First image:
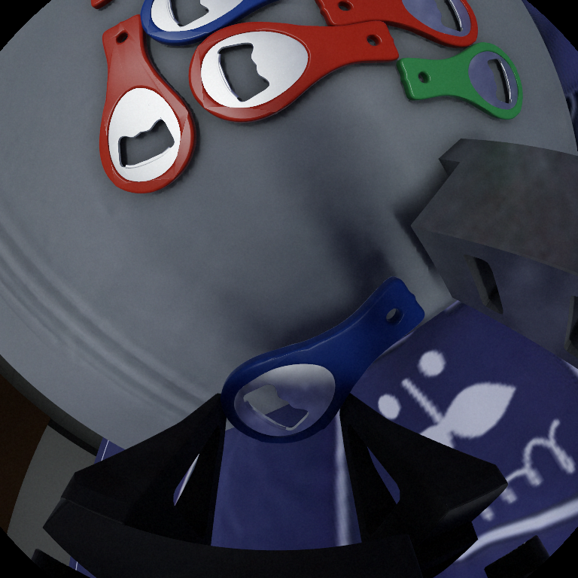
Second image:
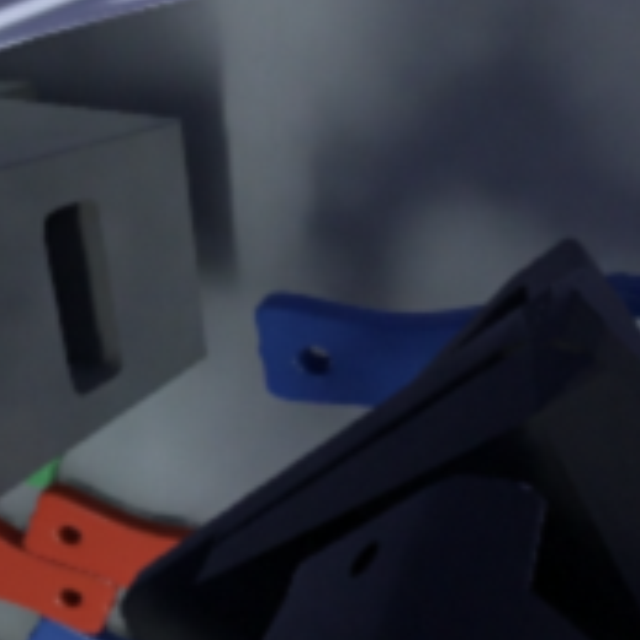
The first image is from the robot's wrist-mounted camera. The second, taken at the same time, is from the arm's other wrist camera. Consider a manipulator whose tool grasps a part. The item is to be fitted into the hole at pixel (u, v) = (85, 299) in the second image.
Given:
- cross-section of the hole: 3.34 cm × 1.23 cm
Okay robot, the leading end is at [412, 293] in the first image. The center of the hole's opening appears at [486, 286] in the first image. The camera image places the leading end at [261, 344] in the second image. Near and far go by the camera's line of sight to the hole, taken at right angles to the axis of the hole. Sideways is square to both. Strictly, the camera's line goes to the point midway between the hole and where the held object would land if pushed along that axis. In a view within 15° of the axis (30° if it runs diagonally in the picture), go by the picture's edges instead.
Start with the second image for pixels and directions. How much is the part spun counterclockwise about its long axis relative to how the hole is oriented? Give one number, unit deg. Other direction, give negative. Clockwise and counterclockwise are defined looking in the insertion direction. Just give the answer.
11

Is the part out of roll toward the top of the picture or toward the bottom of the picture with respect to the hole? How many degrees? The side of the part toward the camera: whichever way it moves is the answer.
11° down

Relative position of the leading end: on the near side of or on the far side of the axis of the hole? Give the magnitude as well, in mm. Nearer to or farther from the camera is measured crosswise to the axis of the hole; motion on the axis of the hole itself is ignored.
21.5 mm to the far side

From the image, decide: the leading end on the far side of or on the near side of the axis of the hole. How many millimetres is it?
21.5 mm to the far side

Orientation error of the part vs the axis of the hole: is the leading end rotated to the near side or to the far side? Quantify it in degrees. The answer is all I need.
7° to the near side

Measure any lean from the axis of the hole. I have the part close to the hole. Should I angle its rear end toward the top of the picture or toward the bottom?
Bottom

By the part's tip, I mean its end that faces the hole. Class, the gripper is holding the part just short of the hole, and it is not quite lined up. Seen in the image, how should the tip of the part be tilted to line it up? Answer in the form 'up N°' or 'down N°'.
up 2°

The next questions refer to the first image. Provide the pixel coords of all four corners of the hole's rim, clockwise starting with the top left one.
[462, 253], [489, 261], [504, 316], [483, 305]

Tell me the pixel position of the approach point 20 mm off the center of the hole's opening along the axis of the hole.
[457, 327]

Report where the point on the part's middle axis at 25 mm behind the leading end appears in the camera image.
[364, 337]

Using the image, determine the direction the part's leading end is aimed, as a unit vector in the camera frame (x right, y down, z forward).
[0.72, -0.67, -0.17]

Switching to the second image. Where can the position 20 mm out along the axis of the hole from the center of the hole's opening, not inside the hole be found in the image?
[189, 317]

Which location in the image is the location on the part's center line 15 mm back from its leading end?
[338, 355]

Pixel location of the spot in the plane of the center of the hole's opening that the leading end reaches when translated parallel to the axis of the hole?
[162, 326]

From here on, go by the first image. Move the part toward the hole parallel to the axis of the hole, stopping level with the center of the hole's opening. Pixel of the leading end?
[444, 253]

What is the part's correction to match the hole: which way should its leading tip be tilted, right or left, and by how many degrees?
Left, 7 degrees

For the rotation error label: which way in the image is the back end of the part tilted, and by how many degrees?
Left, 7°

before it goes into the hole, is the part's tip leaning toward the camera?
yes

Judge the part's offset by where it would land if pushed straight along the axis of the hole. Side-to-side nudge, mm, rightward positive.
21.6 mm

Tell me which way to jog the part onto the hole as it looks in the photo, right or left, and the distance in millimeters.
Right, 21.6 millimeters
